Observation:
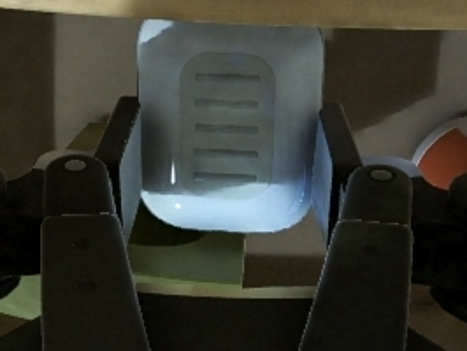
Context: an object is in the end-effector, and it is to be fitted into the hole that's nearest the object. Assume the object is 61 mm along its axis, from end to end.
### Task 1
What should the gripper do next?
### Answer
Tilt the object's back end 4.1° to the near side, pivoting on its leading end. Move the object 27.4 mm left and 9.3 mm to the far side. Then push it straight in.
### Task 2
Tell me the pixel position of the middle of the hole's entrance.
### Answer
[122, 220]
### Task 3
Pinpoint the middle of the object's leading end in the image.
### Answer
[226, 228]
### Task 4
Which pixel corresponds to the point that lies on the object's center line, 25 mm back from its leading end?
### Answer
[228, 139]
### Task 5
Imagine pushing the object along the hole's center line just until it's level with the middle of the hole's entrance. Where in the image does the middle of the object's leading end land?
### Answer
[225, 241]
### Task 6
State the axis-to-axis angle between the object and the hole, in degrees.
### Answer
4.2
